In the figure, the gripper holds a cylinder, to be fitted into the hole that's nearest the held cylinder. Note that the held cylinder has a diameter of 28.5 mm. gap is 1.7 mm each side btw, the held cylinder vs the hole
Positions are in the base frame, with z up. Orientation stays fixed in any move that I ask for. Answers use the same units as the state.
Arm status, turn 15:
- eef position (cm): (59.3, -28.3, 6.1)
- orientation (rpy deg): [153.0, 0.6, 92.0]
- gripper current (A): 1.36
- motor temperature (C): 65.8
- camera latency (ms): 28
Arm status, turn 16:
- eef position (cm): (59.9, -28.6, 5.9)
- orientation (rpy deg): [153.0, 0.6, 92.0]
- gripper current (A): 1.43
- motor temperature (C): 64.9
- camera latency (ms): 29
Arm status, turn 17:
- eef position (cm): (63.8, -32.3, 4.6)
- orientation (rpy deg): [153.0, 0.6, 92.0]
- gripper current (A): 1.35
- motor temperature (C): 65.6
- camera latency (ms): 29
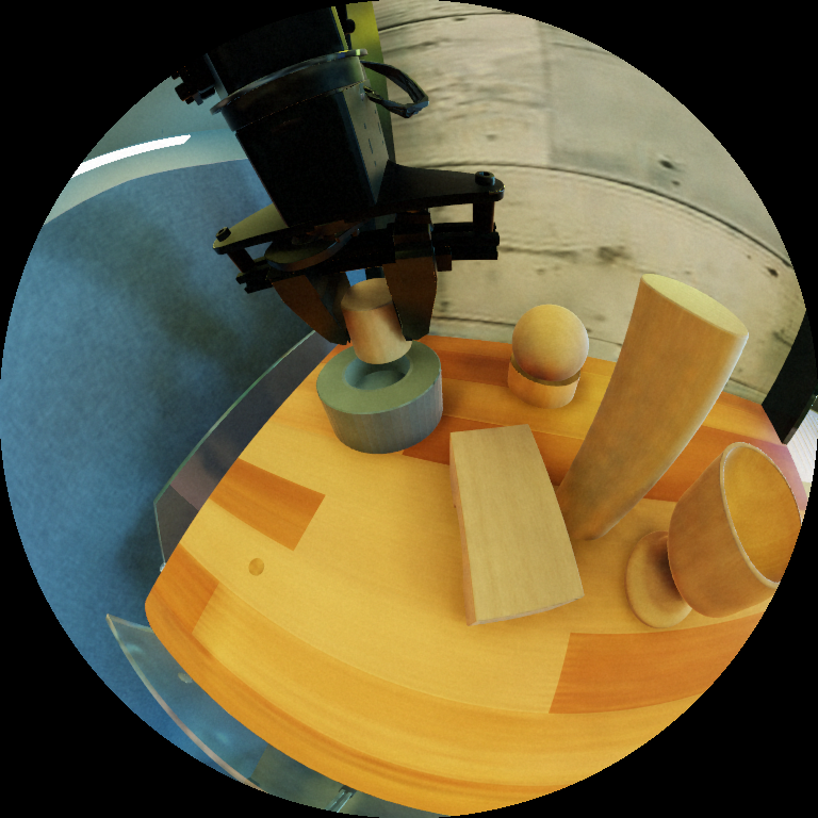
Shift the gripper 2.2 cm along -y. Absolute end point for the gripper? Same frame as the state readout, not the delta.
(63.8, -34.5, 4.6)
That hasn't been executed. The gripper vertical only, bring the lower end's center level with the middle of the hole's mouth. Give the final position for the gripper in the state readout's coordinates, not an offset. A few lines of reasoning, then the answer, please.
Now at (63.8, -32.3, 4.6)
Move by (0.0, 0.0, -0.7)
x: 63.8 + 0.0 = 63.8
y: -32.3 + 0.0 = -32.3
z: 4.6 - 0.7 = 3.9
Final answer: (63.8, -32.3, 3.9)
